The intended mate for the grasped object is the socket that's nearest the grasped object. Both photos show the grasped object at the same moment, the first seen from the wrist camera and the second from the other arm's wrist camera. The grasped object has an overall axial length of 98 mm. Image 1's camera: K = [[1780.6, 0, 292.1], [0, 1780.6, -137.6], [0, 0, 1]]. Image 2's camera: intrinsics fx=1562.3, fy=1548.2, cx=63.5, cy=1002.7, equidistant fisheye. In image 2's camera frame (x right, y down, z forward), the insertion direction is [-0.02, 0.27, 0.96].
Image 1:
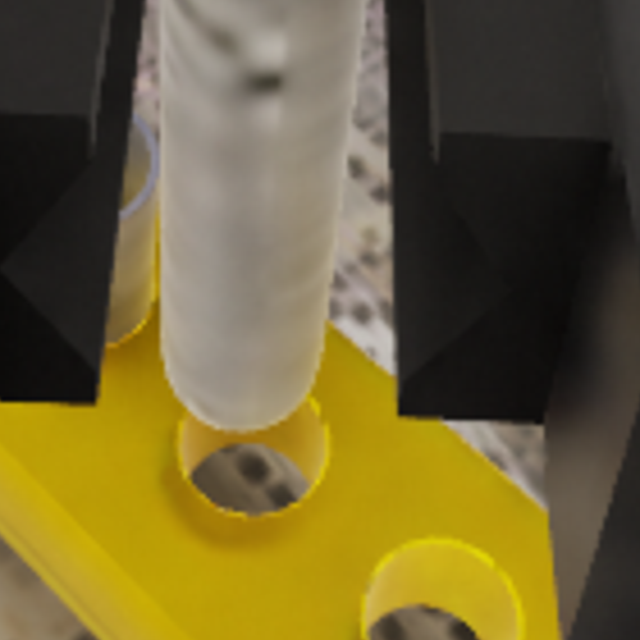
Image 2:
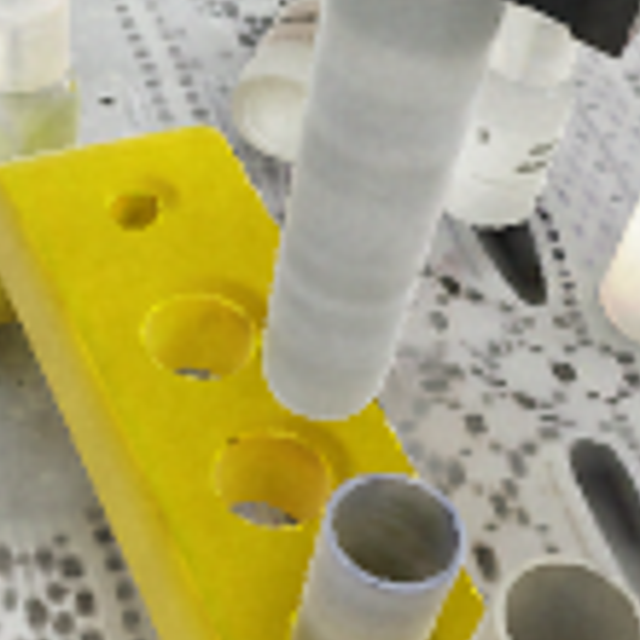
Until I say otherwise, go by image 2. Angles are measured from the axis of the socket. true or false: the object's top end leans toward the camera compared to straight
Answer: true

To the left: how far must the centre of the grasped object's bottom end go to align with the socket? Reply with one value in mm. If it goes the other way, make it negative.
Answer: 2.7

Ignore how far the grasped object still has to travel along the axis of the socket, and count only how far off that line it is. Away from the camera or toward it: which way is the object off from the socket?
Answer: away
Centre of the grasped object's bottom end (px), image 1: x=240, y=378
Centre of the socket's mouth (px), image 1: x=253, y=442
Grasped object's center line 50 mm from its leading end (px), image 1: x=259, y=55
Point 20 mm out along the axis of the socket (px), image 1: x=262, y=355
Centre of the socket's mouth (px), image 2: x=273, y=478
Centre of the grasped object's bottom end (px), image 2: x=318, y=385
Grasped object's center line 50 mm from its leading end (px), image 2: x=386, y=112
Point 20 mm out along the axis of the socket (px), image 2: x=295, y=389
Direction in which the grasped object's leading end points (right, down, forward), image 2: [0.00, 0.21, 0.98]
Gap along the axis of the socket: 19.7 mm
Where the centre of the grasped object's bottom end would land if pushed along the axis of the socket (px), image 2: x=294, y=472
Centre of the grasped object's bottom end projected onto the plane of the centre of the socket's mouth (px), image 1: x=233, y=462
